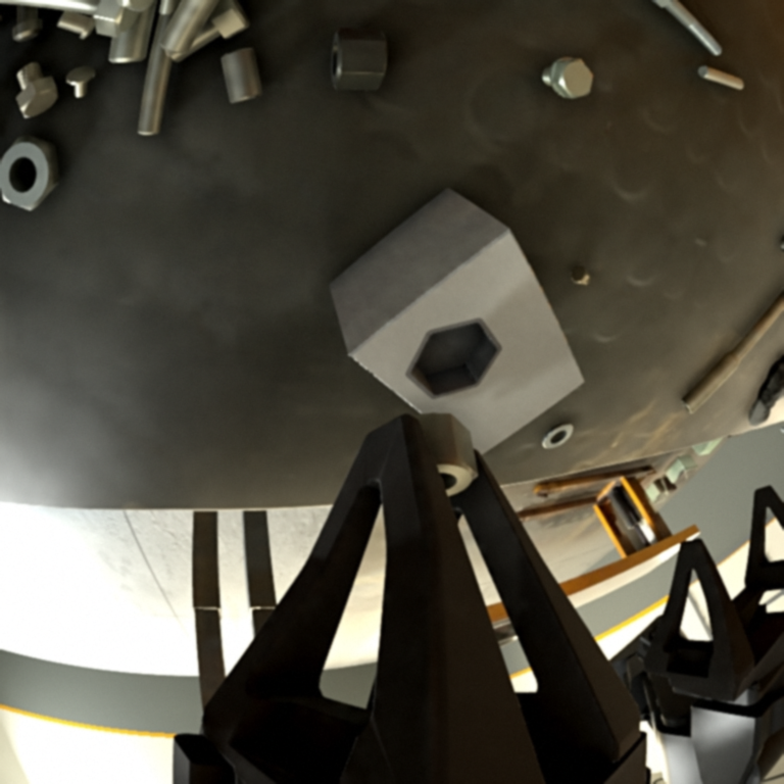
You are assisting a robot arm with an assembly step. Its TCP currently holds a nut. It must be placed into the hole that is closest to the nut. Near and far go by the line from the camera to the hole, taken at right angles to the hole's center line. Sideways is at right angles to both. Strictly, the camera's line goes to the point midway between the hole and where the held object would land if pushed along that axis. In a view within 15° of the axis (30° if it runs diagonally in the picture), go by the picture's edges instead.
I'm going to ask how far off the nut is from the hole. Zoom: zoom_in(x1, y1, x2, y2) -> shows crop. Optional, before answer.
zoom_in(310, 280, 540, 510)
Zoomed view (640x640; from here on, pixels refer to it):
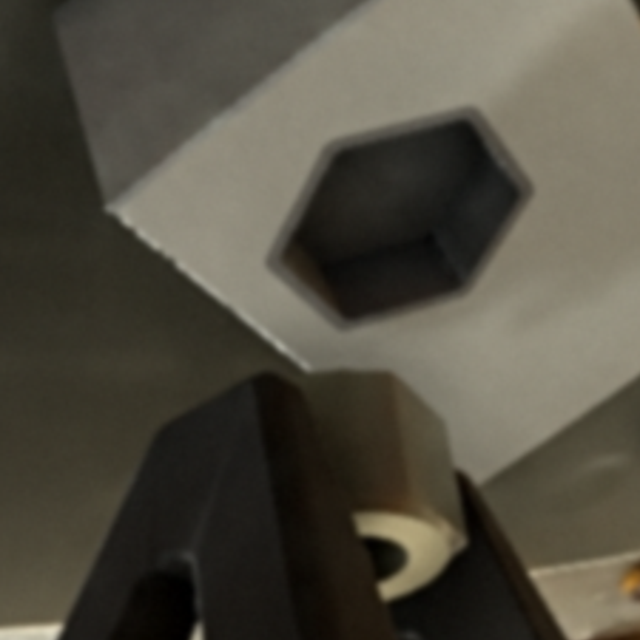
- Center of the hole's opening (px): (404, 225)
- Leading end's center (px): (331, 427)
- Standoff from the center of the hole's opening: 7.0 mm
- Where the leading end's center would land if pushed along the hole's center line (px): (306, 370)
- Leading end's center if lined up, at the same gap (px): (437, 280)
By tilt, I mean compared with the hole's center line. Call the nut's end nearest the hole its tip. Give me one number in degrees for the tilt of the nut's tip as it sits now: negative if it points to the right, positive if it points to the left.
-14°
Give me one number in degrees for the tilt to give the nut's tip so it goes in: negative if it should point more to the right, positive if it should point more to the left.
+14°
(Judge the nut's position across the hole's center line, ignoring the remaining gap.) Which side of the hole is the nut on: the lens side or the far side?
the far side
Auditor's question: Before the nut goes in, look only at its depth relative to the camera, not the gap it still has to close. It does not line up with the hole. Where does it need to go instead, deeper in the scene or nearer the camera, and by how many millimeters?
Nearer the camera, 10.9 mm
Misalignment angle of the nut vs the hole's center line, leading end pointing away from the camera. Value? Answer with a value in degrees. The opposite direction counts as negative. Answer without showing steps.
-1
